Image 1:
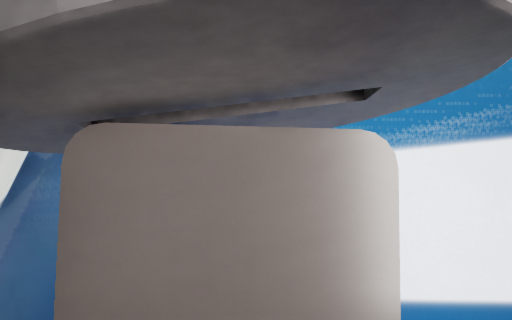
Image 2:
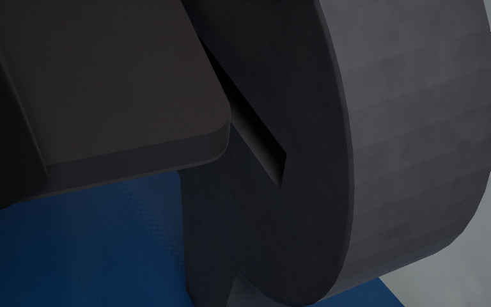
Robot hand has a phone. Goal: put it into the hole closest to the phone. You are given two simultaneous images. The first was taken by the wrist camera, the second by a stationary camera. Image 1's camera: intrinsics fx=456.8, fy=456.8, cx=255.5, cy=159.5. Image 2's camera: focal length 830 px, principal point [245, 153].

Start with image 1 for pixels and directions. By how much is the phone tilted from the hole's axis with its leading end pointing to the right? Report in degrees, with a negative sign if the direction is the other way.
8
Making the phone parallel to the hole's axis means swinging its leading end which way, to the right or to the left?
left
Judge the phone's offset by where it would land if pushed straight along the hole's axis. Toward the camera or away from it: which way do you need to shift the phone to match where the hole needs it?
Away
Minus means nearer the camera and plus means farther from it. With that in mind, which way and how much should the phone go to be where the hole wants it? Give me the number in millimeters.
+15 mm
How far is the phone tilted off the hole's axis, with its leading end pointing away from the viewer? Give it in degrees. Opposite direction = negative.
-1
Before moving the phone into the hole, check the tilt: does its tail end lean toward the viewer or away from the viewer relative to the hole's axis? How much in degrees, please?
away, 1°
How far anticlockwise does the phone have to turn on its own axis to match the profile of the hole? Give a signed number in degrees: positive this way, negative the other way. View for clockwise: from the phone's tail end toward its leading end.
1
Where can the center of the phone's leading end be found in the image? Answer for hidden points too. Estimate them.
[234, 129]
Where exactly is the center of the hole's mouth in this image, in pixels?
[232, 110]
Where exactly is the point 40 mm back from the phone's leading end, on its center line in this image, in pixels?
[231, 300]
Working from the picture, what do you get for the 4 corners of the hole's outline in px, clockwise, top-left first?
[75, 123], [382, 86], [365, 100], [92, 132]
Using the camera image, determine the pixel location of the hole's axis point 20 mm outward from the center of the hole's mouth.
[242, 183]
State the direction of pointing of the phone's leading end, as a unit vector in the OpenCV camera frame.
[0.01, -1.00, 0.09]
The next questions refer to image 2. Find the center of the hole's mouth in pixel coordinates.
[218, 83]
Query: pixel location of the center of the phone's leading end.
[196, 49]
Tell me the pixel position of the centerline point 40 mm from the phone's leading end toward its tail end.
[55, 73]
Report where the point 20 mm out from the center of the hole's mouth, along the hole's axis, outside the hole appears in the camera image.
[157, 100]
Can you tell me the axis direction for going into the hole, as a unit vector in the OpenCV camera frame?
[0.88, -0.28, 0.38]
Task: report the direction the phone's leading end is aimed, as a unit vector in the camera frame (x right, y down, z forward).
[0.94, -0.19, 0.28]
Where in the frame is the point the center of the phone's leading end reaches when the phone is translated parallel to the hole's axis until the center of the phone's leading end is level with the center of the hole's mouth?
[220, 43]
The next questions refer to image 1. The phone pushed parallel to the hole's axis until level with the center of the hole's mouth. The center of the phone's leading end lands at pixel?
[230, 97]
